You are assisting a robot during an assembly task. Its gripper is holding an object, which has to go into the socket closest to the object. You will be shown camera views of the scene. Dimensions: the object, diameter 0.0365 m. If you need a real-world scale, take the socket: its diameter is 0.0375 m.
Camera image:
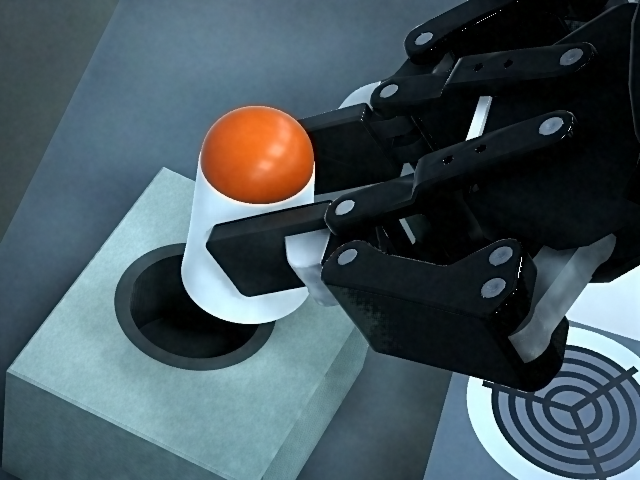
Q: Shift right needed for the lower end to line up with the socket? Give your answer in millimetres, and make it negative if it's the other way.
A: -13
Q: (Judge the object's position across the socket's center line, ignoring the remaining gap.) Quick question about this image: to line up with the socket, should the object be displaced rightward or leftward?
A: It should be displaced leftward.
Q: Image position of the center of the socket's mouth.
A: [195, 305]
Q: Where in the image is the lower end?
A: [247, 272]
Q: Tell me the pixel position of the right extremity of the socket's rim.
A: [261, 316]
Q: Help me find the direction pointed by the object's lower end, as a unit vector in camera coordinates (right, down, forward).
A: [-0.08, 0.66, 0.75]
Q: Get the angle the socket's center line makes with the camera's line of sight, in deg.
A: 39 degrees
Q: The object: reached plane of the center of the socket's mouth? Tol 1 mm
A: no
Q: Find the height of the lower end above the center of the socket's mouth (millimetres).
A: 17 mm
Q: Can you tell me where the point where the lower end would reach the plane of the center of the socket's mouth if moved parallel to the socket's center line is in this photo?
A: [240, 311]
